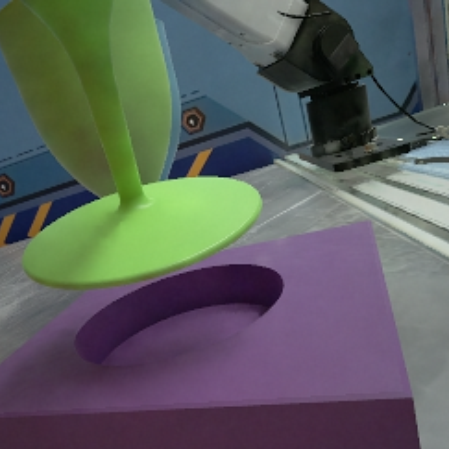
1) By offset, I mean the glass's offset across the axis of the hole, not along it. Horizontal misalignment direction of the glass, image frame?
left
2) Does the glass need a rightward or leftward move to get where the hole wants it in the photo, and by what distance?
Rightward, 2.6 mm
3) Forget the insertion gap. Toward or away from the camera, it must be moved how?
Away from the camera
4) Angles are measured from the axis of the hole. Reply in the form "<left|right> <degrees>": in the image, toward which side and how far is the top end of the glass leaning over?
right 3
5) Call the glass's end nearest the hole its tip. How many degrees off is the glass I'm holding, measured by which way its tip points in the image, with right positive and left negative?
-3°
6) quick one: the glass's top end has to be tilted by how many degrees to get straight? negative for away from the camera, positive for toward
-11°
